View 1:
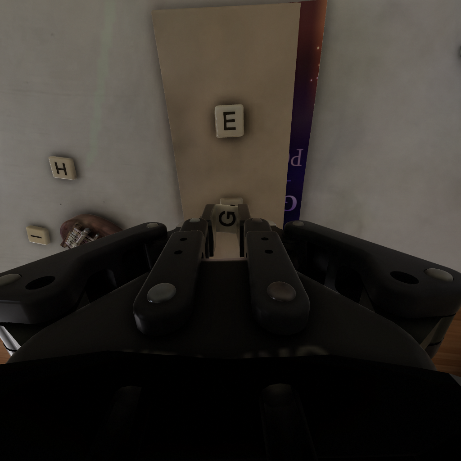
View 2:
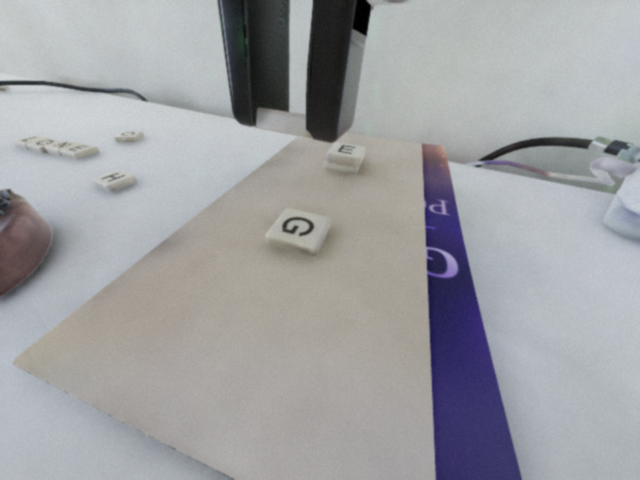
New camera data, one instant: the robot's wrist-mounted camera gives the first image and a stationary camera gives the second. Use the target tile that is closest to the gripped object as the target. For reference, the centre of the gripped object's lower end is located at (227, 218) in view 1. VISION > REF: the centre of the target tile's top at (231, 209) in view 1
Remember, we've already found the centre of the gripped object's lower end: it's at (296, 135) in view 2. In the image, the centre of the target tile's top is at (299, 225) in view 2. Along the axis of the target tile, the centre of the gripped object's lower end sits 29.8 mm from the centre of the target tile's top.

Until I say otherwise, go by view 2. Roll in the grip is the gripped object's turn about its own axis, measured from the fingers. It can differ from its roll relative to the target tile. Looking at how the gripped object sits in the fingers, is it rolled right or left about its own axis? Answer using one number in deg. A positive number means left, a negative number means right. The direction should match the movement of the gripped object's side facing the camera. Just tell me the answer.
7.6
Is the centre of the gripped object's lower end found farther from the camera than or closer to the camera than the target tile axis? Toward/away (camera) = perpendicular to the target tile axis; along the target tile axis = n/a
Farther
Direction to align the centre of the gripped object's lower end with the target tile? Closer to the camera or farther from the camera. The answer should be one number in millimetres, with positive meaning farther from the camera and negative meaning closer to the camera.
-5
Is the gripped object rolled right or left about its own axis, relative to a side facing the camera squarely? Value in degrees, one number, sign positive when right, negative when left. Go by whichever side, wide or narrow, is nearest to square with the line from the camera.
-30.8
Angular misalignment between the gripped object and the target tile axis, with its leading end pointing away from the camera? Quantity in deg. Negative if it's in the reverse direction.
-16.7
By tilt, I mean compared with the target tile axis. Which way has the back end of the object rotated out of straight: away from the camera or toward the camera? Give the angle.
Away from the camera, 16.7°
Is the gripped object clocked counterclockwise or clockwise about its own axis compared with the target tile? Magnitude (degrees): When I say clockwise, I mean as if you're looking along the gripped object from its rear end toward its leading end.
8.4° clockwise
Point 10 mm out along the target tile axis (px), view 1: (231, 214)
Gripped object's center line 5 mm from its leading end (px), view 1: (227, 219)
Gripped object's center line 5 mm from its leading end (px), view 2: (298, 116)
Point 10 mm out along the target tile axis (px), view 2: (298, 202)
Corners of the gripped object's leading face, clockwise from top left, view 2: (247, 126), (286, 133), (337, 142), (309, 138)
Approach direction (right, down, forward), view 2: [-0.04, 0.74, 0.67]
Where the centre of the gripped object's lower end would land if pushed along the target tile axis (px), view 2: (298, 216)
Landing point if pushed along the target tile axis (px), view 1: (228, 204)
